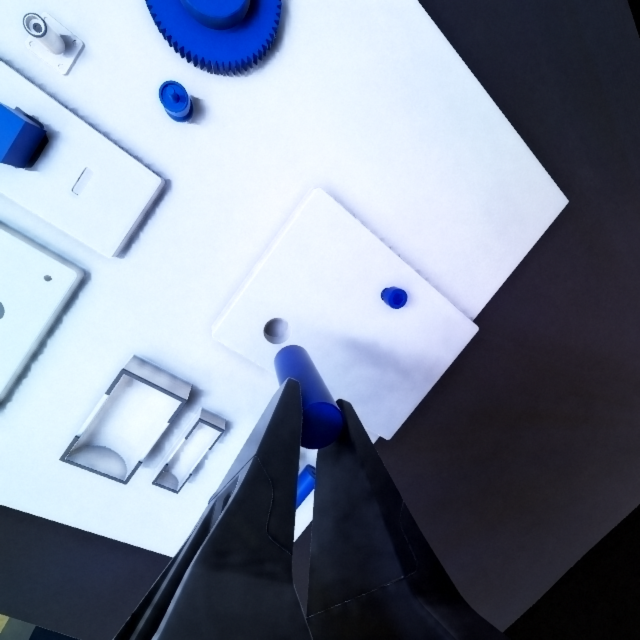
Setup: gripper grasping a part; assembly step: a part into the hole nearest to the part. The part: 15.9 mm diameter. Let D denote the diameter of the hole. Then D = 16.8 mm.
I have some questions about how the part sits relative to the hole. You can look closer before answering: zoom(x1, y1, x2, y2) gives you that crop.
zoom(190, 280, 360, 450)
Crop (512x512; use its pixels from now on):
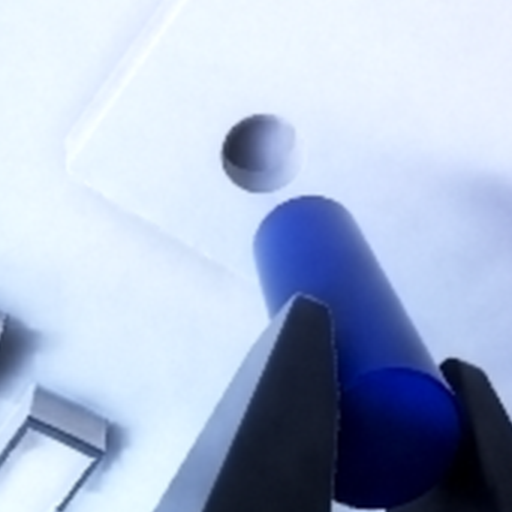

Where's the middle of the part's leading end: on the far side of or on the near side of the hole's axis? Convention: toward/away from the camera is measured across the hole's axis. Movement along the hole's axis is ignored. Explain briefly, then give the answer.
Leading end at [307, 245], hole at [263, 154]
Gap along the axis ≈ 58.1 mm
Pushed straight in, it lands at [265, 130]
Its miss has a component of 22.3 px to the near side
Scale that way ≈ 4.72 px/mm
Offset = 22.3 / 4.72 = 4.7 mm
Answer: near side

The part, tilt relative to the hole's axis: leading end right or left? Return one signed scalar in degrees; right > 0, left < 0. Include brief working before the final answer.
Leading end at [307, 245]
30 mm back along its center line: [348, 347]
If it were straight, that would be at [344, 349]
The difference has a component of 3.8 px right
At about 8.71 px/mm, that's 3.8 / 8.71 = 0.4 mm
Its tail end leans asin(0.4 / 30) = 1° that way, so its leading end points left
Answer: -1

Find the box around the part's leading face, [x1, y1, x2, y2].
[251, 194, 360, 296]

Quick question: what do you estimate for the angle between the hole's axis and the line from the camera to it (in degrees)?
19 degrees

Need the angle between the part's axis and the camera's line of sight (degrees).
25 degrees
